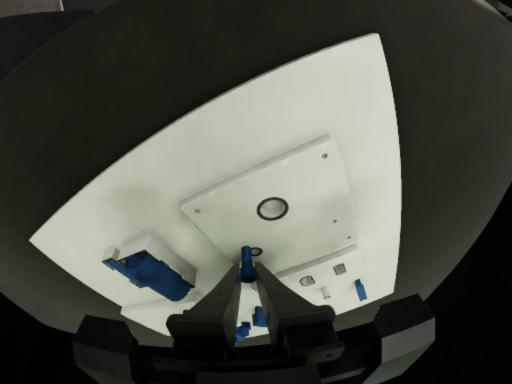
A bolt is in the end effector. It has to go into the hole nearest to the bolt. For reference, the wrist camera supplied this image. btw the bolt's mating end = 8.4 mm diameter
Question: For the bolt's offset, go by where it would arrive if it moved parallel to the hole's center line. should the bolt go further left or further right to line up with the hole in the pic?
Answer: further right
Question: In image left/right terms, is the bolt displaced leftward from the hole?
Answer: Yes
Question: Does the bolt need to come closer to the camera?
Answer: No.
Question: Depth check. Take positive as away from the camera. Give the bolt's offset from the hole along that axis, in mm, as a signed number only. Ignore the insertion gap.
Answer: -6
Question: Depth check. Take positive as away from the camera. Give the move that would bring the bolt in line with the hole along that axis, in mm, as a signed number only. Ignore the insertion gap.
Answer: +6
